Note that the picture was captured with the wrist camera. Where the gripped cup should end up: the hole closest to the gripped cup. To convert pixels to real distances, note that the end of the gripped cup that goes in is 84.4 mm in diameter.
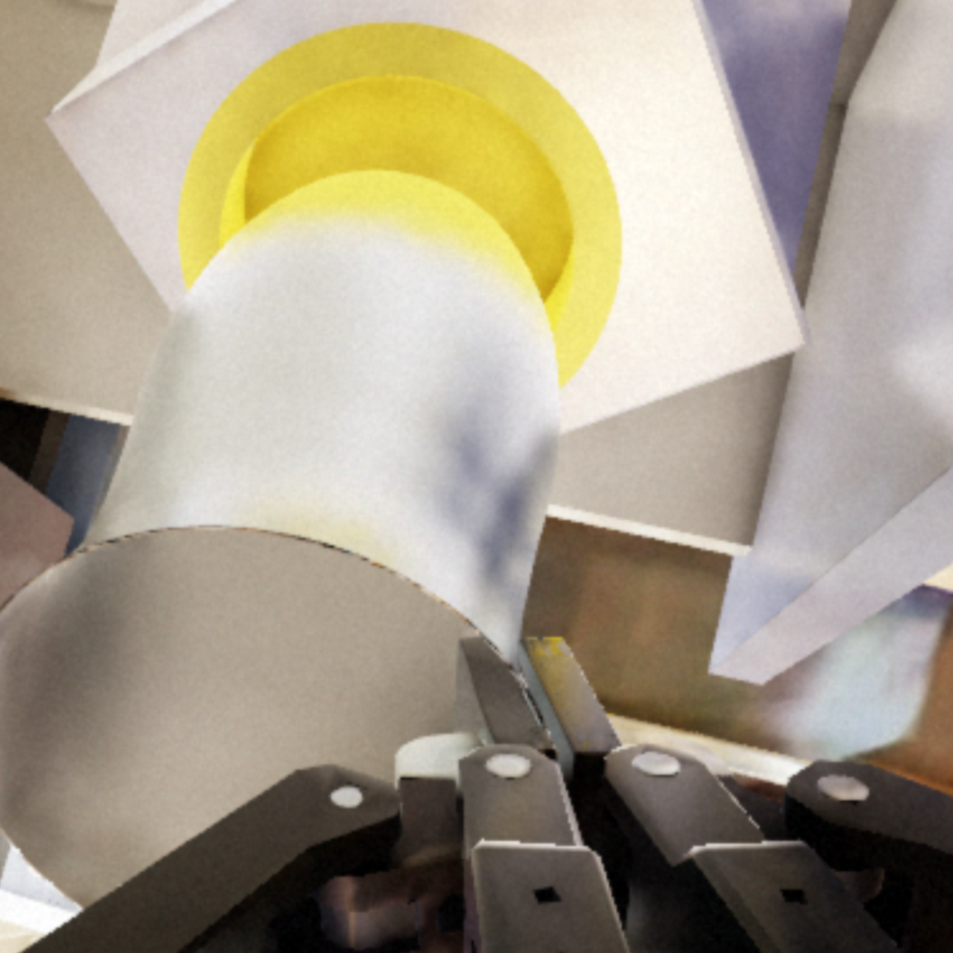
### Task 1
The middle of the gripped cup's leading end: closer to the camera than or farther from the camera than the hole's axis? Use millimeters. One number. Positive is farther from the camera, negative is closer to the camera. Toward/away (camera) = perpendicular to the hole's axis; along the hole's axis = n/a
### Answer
15.9
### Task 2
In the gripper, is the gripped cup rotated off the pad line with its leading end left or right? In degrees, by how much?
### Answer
10° right
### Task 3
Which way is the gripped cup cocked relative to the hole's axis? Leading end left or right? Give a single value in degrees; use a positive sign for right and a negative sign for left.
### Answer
0
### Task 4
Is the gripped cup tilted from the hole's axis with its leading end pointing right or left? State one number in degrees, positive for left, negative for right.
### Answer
0
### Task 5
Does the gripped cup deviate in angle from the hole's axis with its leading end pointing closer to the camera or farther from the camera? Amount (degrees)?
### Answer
6° farther
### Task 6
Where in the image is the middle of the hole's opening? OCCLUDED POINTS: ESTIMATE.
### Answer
(393,263)
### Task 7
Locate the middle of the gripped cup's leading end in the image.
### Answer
(377,334)
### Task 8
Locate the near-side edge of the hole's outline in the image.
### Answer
(445,83)
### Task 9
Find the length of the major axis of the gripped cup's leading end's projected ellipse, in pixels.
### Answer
320
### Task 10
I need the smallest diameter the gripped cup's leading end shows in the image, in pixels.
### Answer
303
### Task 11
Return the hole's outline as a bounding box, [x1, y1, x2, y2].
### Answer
[220, 75, 573, 416]
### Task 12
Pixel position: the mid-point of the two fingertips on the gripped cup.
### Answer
(505,700)
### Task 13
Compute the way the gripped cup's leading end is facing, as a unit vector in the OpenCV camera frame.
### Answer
[0.15, -0.57, 0.81]
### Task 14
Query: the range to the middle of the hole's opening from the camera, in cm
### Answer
28.7 cm
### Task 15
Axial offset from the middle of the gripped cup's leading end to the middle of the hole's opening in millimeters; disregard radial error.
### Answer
6.4 mm
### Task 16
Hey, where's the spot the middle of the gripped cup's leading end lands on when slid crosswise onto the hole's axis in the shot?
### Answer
(389,275)
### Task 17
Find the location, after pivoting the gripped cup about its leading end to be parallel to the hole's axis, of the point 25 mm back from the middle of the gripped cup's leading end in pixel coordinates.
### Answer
(361,386)
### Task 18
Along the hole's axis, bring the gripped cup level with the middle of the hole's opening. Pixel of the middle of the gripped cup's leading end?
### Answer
(380,322)
